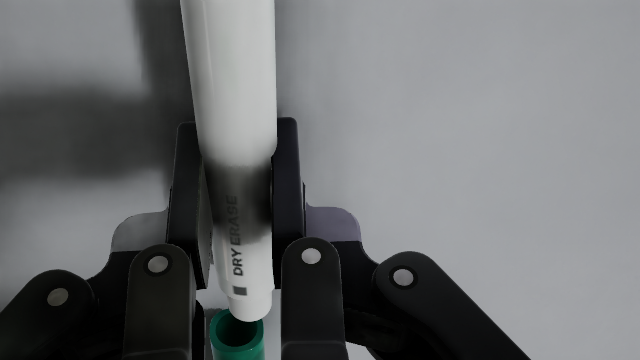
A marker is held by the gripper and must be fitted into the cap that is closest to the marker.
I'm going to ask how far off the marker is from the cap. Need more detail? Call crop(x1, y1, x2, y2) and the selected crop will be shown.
crop(160, 160, 360, 360)
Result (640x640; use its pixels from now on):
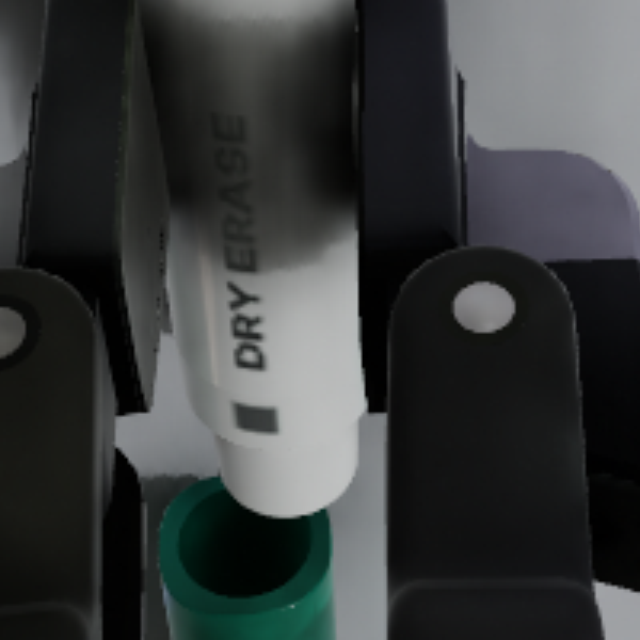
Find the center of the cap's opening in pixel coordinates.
(245, 539)
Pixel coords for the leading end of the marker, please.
(289, 464)
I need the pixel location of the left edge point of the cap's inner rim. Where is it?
(177, 548)
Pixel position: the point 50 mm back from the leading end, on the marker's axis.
(260, 85)
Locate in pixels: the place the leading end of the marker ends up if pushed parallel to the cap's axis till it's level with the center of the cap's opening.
(299, 600)
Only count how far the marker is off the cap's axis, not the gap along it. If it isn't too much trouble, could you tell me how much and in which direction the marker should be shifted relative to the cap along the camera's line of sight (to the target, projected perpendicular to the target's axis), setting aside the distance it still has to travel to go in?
8.1 mm away from the camera
